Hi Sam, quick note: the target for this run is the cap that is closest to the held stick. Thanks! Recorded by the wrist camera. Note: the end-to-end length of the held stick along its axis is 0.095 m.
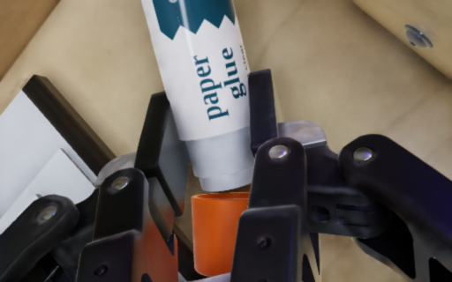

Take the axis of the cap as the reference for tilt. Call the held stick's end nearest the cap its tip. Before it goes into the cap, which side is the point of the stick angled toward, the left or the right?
It's angled toward the right.

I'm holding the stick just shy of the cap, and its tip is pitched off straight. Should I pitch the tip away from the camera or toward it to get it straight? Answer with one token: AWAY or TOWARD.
TOWARD

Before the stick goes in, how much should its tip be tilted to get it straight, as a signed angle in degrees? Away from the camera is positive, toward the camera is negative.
-12°

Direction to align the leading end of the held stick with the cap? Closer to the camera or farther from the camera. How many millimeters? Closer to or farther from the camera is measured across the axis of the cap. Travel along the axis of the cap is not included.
Hard to tell from this view: probably between 2.0 mm closer and 15.0 mm farther. A closer look or another angle would help.

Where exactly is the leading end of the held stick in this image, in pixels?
[233, 179]

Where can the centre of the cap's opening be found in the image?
[233, 195]

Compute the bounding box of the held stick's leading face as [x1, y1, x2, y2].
[201, 169, 264, 191]

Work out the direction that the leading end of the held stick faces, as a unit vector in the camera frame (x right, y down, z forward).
[0.24, 0.95, 0.17]

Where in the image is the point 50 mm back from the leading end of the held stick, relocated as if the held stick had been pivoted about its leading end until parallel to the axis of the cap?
[230, 24]

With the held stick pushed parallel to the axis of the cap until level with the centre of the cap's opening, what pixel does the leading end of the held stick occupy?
[233, 196]
